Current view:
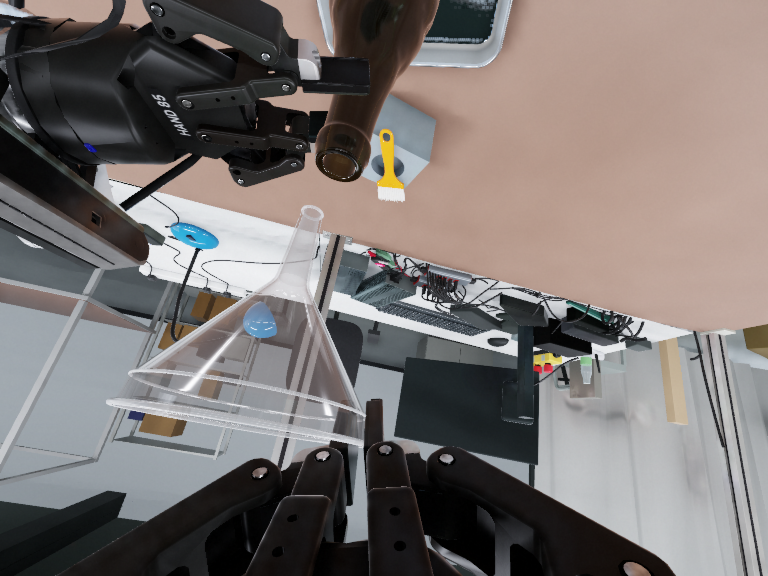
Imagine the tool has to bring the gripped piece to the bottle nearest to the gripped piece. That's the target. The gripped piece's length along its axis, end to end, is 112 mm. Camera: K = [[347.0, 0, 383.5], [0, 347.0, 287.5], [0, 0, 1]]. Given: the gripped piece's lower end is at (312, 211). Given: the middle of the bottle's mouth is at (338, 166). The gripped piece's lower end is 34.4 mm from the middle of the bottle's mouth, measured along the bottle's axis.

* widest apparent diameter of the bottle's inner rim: 35 px
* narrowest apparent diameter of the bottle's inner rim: 22 px
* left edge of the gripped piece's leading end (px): (301, 208)
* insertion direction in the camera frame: [0.17, -0.92, 0.36]
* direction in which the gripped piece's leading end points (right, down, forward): [0.15, -0.89, 0.44]
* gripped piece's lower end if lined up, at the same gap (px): (324, 215)
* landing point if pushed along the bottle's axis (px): (327, 162)
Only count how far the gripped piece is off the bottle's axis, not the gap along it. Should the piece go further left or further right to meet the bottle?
right
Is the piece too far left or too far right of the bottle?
left
